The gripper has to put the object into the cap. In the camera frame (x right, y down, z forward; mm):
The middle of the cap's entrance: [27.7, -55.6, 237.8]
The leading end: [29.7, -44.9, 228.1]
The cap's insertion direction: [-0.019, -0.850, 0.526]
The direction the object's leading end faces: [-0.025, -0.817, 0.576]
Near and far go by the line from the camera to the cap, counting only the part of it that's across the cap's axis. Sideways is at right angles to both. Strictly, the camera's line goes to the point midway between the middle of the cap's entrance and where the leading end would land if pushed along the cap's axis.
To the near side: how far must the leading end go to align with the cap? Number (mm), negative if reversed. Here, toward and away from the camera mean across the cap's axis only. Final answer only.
-2
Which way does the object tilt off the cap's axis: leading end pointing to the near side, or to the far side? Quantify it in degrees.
Far side, 3°
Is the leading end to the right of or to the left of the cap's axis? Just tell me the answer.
Right
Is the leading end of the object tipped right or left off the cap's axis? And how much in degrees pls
Left, 1°
